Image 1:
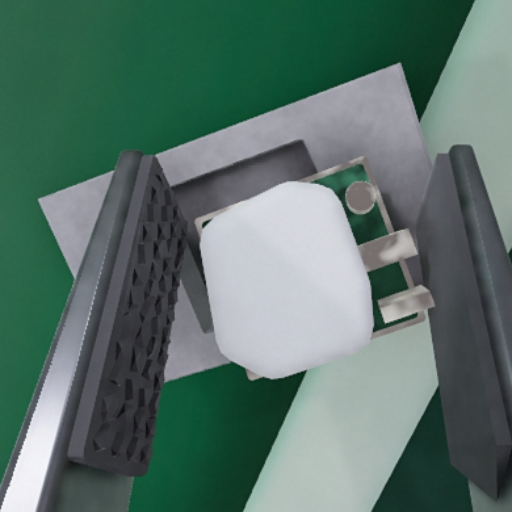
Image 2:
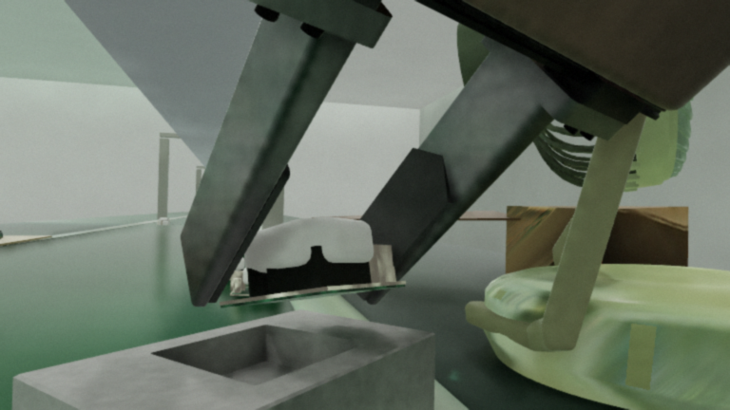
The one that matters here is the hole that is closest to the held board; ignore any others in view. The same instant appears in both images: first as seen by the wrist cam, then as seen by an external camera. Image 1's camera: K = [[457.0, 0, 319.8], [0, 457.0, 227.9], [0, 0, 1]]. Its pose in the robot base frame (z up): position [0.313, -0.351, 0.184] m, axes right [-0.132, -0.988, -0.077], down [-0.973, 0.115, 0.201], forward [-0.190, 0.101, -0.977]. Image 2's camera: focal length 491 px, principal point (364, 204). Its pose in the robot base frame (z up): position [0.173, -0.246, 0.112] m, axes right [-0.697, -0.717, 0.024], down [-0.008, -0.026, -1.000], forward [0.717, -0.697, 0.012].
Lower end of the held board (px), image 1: (311, 267)
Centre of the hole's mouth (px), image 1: (253, 240)
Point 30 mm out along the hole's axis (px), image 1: (218, 276)
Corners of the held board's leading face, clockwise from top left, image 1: (196, 219), (372, 154), (432, 316), (251, 379)
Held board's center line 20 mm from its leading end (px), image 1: (299, 273)
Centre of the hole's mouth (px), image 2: (263, 348)
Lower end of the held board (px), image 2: (319, 296)
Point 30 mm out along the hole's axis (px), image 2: (266, 240)
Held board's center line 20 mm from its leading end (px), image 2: (312, 229)
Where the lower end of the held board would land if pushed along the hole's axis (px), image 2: (318, 342)
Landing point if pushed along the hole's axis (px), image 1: (316, 251)
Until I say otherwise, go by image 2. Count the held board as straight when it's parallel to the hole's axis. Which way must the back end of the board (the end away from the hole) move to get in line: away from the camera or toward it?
Toward it
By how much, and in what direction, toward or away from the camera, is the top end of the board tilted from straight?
11° away from the camera
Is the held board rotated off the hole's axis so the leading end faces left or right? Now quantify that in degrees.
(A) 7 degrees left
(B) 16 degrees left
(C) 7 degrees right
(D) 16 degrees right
C
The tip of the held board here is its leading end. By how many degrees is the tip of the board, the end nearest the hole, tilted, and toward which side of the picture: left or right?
7° to the right
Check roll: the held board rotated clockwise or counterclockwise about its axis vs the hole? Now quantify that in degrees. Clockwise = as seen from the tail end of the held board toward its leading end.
Counterclockwise, 1 degree
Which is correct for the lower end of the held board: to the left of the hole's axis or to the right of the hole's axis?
Right
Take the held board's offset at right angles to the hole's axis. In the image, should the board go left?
Yes
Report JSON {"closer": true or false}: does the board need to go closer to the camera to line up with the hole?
{"closer": true}
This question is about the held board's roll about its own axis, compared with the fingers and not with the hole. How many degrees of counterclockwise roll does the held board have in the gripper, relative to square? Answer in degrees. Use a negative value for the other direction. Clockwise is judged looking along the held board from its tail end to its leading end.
19
